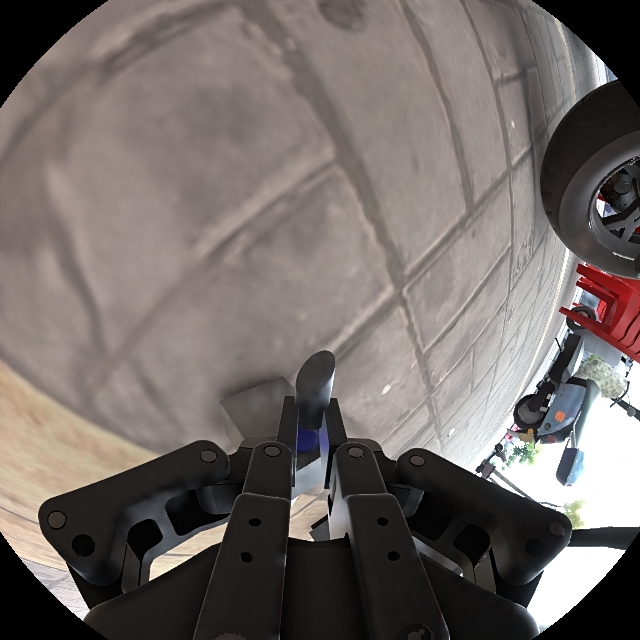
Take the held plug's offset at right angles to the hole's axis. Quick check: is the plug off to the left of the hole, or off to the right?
It's off to the right.
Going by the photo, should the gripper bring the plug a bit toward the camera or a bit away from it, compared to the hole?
A bit toward the camera, 2 mm.
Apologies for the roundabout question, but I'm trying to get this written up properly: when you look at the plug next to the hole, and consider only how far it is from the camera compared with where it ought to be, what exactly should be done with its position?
Move it closer to the camera
